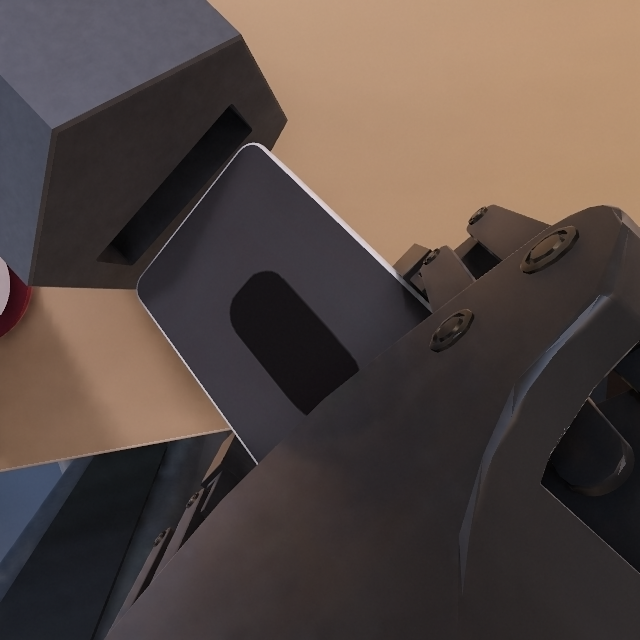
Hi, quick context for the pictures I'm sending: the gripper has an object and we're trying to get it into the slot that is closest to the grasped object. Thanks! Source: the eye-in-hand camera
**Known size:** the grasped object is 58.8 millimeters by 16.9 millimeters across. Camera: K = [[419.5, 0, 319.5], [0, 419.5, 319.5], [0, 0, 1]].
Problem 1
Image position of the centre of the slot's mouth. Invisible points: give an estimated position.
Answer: (176, 193)
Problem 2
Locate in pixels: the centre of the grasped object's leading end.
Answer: (205, 223)
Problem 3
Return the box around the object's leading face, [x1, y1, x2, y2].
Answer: [132, 138, 275, 291]
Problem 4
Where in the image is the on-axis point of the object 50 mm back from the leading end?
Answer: (305, 338)
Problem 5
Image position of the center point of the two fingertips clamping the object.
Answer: (337, 373)
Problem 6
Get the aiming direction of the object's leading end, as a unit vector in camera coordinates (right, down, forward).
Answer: [-0.63, -0.70, 0.33]
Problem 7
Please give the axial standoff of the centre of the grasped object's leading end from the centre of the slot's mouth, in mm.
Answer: 13.1 mm
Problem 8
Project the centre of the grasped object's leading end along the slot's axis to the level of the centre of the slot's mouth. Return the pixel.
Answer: (176, 194)
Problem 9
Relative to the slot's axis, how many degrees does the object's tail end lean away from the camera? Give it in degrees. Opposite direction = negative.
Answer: -15
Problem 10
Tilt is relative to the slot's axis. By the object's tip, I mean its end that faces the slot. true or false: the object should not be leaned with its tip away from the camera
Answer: true
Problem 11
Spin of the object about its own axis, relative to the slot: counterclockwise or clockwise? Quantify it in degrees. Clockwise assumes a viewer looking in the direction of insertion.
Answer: counterclockwise, 5°
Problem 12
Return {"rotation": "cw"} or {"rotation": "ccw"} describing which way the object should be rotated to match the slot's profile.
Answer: {"rotation": "cw"}
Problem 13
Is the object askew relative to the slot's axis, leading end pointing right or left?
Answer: right
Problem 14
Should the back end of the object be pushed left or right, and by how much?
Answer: Right, 3°
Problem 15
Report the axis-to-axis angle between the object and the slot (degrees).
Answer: 16°
